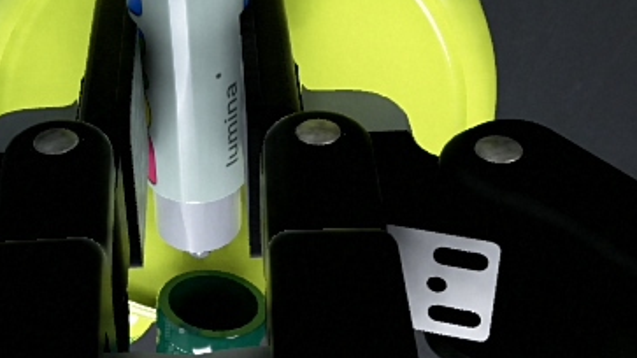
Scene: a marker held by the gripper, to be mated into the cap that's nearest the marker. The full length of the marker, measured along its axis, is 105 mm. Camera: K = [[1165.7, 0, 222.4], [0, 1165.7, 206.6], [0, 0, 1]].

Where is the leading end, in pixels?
[200, 254]
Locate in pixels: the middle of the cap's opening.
[213, 302]
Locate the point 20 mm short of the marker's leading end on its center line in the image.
[195, 162]
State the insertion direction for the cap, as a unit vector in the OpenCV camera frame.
[-0.11, 0.84, 0.54]
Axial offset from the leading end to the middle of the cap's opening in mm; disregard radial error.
7.3 mm
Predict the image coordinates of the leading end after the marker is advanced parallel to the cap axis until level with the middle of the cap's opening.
[195, 290]
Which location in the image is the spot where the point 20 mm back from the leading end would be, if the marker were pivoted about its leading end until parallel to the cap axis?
[213, 148]
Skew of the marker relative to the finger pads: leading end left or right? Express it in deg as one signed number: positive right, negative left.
0
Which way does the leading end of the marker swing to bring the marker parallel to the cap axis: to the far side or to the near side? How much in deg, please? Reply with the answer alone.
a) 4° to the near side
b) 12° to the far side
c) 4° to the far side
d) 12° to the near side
d
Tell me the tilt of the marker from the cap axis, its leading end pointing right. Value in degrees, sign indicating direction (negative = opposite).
7
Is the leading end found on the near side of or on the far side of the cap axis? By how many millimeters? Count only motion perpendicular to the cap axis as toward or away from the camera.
far side, 2.7 mm
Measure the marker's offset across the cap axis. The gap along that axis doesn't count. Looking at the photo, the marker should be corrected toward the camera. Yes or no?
Yes
